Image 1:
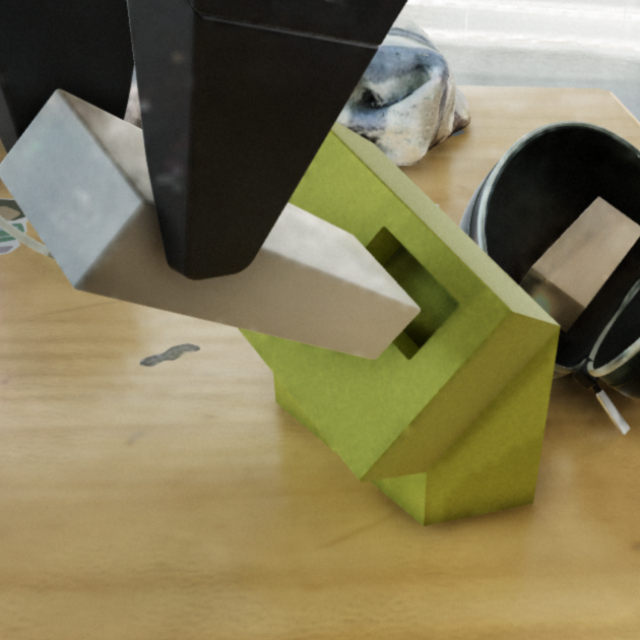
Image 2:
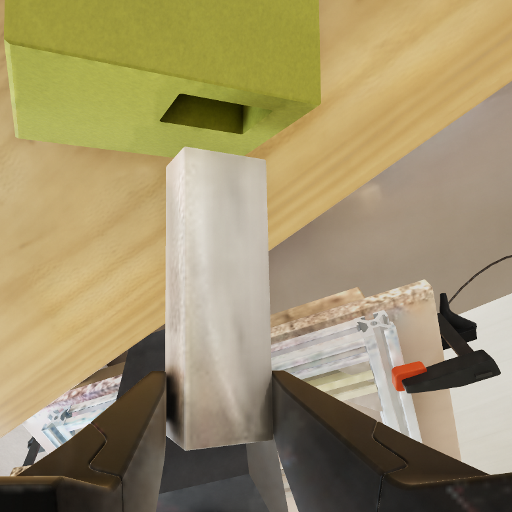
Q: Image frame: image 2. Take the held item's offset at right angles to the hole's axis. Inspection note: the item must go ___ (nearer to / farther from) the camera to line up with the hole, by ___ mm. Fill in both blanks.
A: Nearer to, 2.6 mm
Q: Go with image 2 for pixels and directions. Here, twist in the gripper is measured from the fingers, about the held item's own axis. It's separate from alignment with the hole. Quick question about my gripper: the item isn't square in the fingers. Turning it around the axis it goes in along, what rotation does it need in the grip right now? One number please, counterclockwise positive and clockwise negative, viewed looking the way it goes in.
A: 20°
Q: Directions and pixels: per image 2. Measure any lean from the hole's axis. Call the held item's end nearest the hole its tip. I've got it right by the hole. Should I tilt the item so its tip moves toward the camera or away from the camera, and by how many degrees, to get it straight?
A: Tip toward the camera, 4°
